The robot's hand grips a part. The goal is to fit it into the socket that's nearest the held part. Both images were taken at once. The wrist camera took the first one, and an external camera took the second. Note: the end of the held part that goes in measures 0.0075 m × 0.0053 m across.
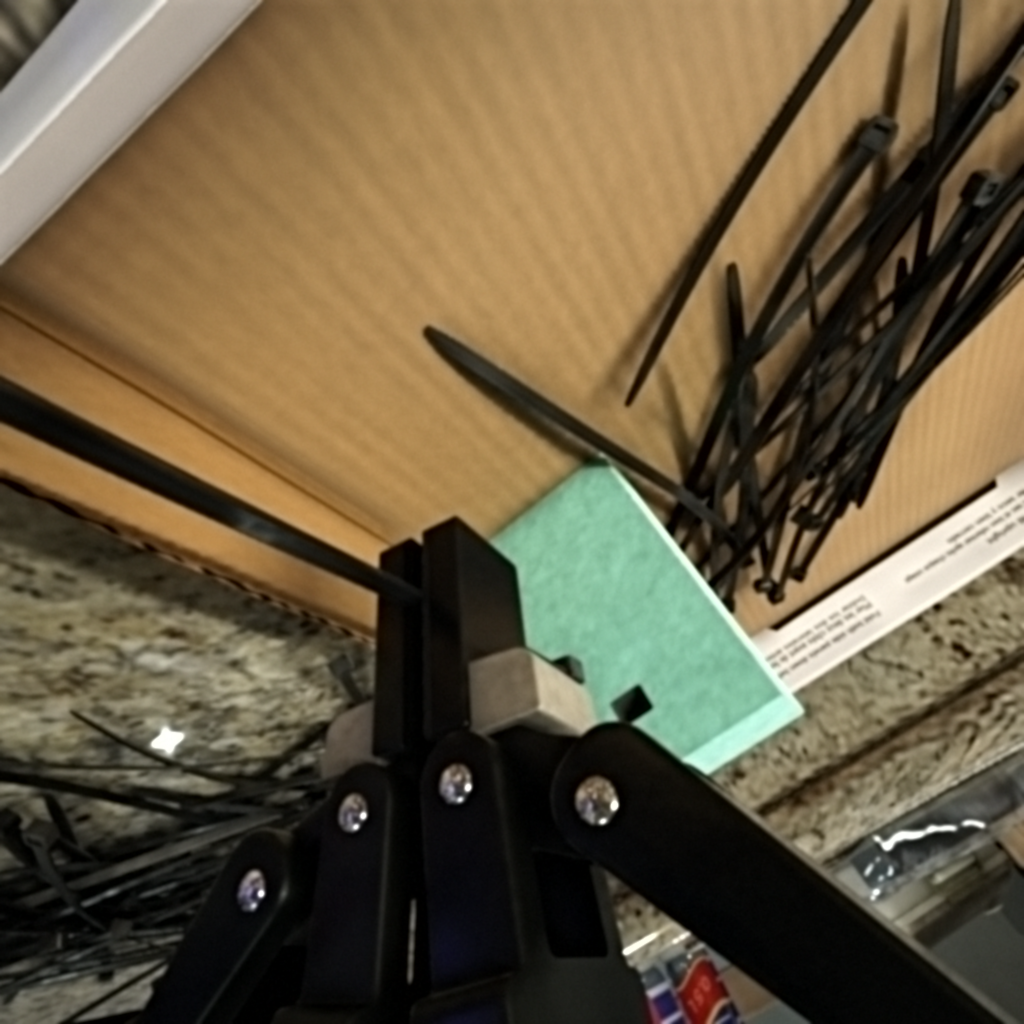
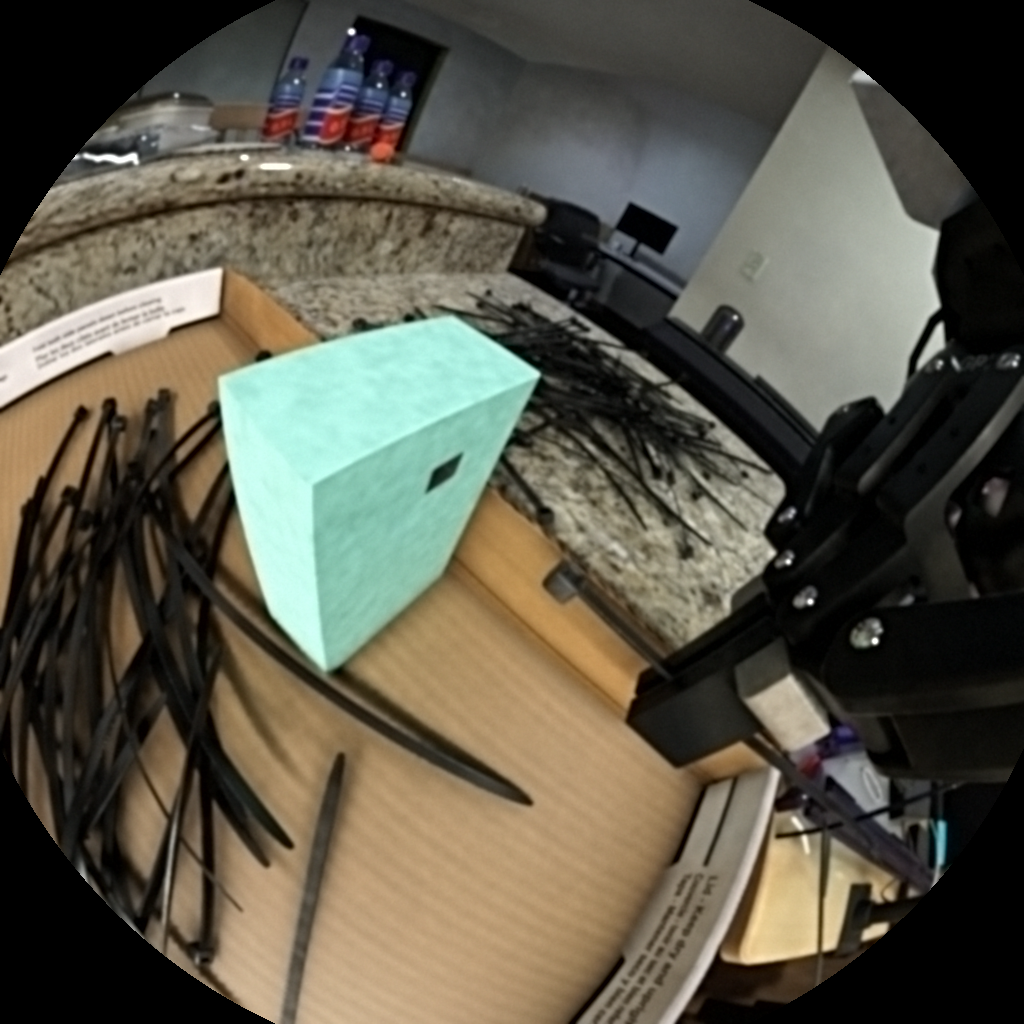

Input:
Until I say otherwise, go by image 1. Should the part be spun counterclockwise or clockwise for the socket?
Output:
Counterclockwise
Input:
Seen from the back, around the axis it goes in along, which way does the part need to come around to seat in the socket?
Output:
Counterclockwise
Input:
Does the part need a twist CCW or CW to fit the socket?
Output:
It needs a 16° twist CCW.
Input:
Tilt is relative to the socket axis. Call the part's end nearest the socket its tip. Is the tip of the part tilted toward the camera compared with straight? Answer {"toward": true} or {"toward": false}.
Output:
{"toward": true}
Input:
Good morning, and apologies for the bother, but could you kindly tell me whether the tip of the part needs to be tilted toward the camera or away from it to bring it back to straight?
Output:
Away
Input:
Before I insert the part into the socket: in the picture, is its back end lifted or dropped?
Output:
Lifted
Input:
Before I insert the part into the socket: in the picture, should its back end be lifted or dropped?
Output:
Dropped
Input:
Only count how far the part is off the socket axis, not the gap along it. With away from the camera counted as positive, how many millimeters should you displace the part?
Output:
-3 mm
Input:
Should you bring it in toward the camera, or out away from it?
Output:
In toward the camera
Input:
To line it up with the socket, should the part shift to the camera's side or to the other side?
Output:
the camera's side
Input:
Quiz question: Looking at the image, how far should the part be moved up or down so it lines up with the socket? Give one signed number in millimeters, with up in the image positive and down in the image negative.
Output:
-1 mm
